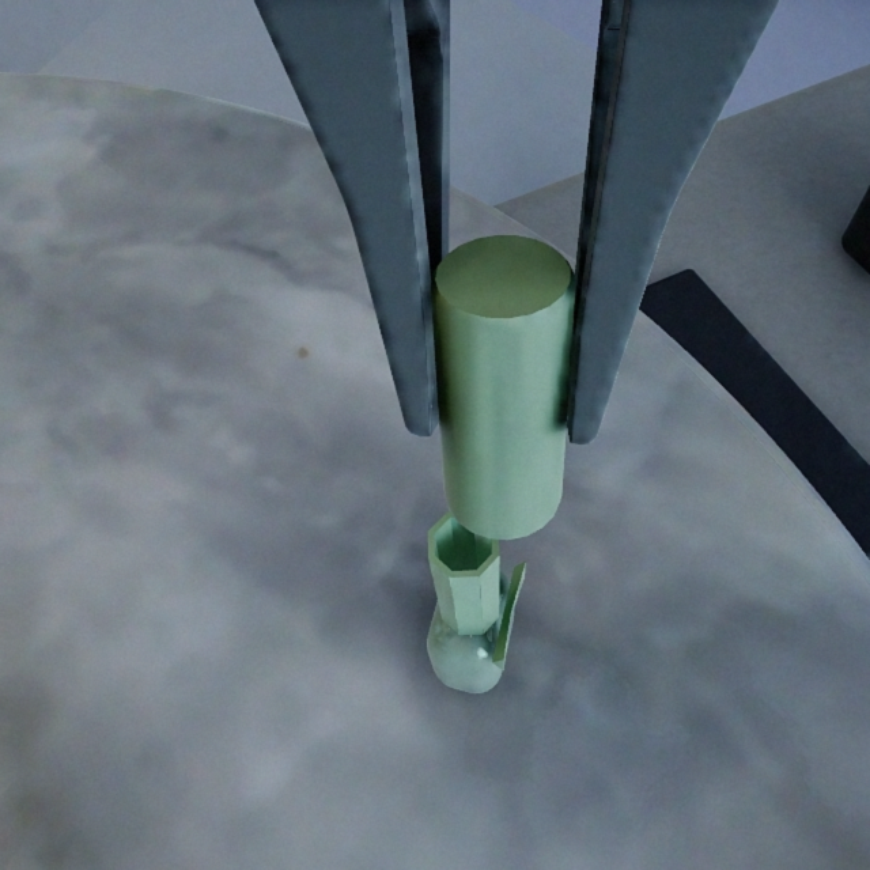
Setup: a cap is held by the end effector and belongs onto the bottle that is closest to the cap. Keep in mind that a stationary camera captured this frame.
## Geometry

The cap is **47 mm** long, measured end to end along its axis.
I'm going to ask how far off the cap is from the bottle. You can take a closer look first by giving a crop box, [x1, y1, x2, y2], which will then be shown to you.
[240, 220, 780, 760]
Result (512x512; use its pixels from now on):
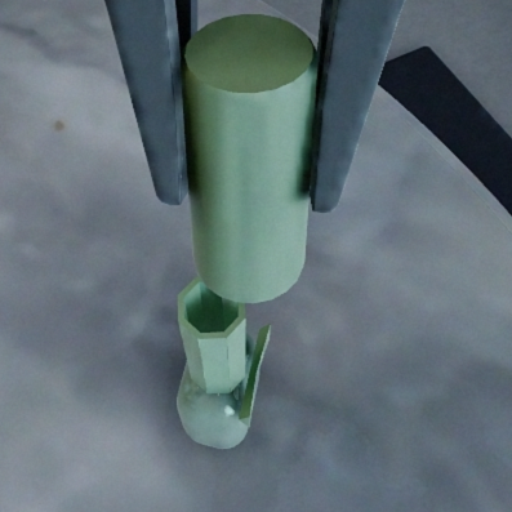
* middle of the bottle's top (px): (211, 306)
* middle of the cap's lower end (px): (248, 256)
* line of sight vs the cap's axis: 35.8°
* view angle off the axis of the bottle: 22.6°
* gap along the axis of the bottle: 27.2 mm
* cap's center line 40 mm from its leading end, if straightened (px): (249, 125)
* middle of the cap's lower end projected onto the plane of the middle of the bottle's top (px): (248, 311)

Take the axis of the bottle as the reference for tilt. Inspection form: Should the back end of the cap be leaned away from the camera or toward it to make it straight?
The back end should be leaned 9.3° toward the camera.

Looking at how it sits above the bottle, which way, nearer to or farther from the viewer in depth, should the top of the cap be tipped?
Toward the viewer

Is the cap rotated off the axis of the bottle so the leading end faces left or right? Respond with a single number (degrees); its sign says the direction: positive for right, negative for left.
-0.4

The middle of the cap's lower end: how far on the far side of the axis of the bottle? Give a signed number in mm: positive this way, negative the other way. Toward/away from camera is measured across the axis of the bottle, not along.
-1.7

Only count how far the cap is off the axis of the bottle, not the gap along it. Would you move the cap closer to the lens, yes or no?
No
